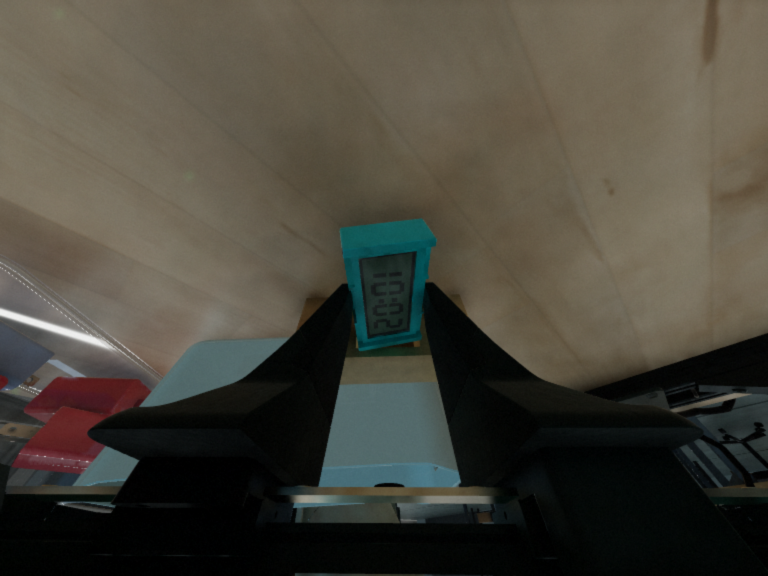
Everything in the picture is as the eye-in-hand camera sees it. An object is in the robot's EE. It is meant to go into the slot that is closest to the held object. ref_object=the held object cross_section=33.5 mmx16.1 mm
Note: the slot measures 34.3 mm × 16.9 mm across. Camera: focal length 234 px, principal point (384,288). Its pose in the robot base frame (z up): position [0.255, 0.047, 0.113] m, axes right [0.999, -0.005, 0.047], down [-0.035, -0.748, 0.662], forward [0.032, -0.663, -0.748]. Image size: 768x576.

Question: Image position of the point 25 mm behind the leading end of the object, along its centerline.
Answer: (387,302)

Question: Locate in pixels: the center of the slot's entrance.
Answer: (387,334)

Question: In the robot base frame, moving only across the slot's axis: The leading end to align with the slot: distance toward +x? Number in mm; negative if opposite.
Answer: -0.1

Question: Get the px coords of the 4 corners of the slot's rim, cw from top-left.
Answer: (357,323), (416,322), (420,346), (355,348)

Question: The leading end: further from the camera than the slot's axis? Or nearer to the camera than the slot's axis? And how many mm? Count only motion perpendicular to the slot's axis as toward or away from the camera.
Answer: Nearer, 0.9 mm

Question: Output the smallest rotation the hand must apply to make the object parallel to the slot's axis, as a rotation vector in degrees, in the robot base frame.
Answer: [-2, 0, -1]

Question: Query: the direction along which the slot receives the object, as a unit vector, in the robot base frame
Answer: [0.00, -1.00, 0.00]

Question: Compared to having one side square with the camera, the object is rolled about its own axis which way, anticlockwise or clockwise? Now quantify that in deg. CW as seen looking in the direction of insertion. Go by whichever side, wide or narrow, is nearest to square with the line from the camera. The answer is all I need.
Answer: Anticlockwise, 11°

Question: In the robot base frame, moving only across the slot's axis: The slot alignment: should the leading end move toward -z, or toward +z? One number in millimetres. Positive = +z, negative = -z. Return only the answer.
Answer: -0.9

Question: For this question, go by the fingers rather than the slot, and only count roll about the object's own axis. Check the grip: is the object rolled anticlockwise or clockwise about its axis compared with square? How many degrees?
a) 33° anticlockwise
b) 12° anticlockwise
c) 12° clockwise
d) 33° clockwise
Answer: b

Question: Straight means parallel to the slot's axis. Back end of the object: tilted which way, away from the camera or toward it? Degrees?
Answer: Toward the camera, 2°

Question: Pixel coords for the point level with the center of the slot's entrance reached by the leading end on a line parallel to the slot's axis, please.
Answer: (387,335)

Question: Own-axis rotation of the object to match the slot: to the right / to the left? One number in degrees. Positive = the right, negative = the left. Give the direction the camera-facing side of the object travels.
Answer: -10

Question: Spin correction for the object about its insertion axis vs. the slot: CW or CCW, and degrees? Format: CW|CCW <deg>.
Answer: CW 10

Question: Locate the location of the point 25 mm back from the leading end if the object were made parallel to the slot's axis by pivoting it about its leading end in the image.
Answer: (388,301)

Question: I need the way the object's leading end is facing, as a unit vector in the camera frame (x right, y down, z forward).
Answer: [0.02, 0.73, 0.68]

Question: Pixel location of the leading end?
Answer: (387,333)

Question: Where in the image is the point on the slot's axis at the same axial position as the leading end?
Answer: (387,332)

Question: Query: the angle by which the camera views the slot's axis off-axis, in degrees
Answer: 37°

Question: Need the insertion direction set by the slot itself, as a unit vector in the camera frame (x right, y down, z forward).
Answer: [0.01, 0.75, 0.66]
